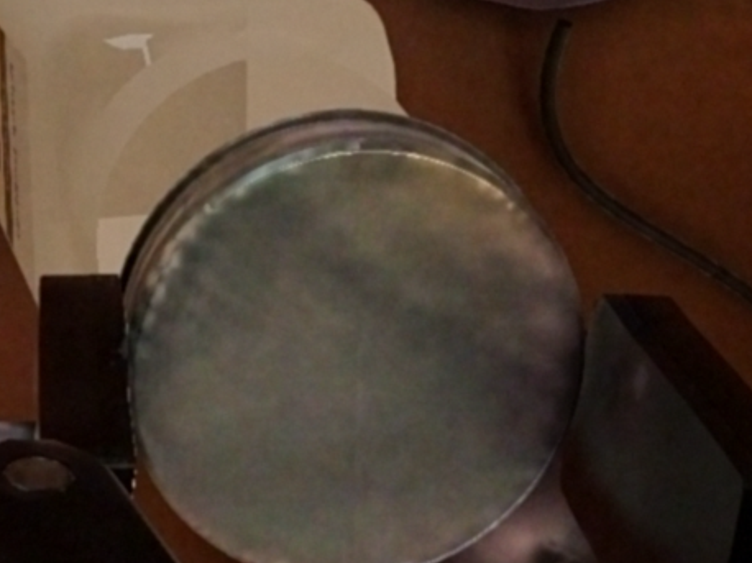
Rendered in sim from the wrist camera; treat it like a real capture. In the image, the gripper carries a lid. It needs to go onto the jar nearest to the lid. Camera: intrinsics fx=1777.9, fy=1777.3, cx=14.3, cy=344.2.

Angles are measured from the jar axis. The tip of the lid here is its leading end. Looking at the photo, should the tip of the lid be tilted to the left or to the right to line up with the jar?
To the left.
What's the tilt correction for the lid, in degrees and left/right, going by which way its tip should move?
6.6° left
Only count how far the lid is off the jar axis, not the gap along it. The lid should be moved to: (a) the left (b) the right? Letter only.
a
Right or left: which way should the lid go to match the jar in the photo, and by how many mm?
Left, 1.2 mm
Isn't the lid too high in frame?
No
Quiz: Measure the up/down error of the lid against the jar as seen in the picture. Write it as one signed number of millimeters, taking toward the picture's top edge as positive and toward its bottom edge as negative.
-4.7 mm
